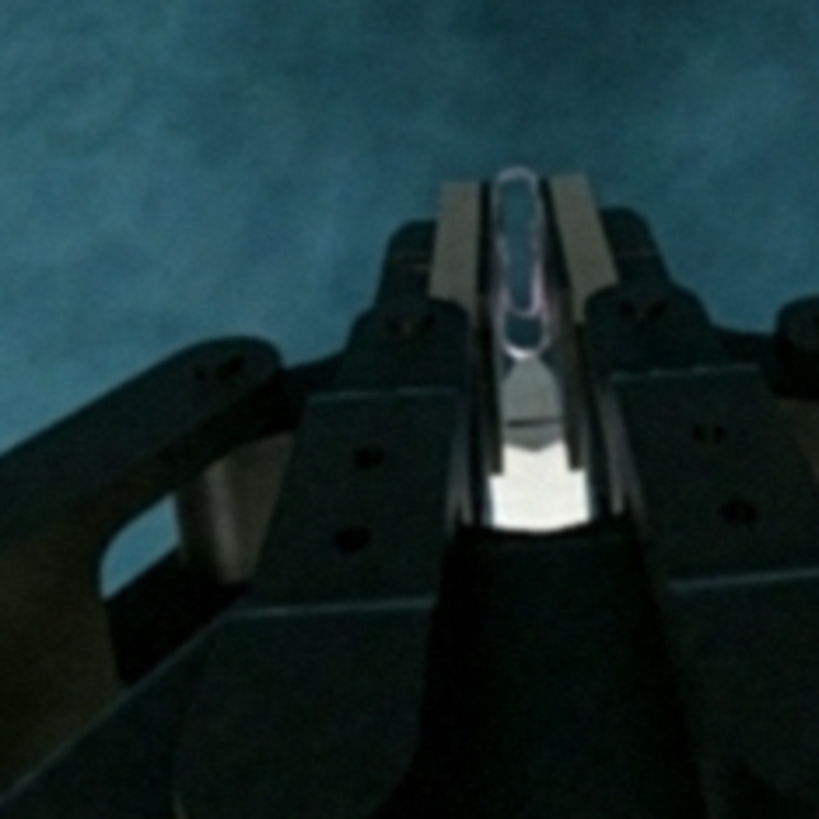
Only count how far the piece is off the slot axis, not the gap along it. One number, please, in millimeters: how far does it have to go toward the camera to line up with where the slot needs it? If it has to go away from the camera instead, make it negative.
-6.7 mm
